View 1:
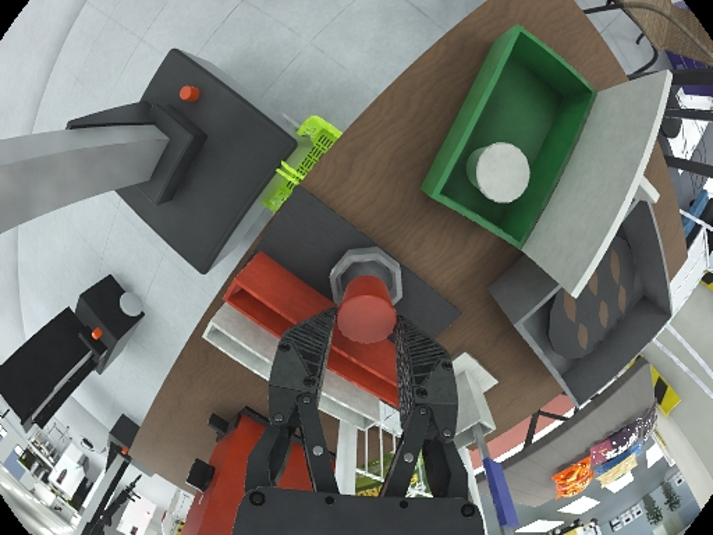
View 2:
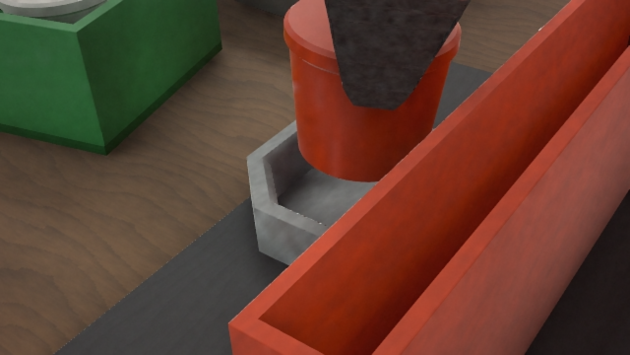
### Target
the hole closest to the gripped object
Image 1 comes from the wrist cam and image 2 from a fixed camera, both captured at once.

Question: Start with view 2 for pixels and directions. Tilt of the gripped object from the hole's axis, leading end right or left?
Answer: Left
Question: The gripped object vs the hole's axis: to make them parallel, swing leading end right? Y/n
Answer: Yes
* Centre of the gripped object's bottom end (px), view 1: (366, 293)
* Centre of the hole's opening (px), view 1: (366, 287)
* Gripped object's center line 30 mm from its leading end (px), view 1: (366, 318)
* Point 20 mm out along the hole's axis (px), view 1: (366, 300)
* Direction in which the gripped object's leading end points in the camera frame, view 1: [0.04, -0.47, 0.88]
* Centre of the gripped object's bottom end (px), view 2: (361, 145)
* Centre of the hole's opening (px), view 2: (355, 167)
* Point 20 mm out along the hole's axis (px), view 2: (354, 99)
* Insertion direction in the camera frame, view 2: [0.04, 0.80, 0.59]
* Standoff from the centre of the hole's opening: 6.5 mm
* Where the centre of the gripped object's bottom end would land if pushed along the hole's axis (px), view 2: (362, 166)
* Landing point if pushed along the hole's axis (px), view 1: (366, 289)
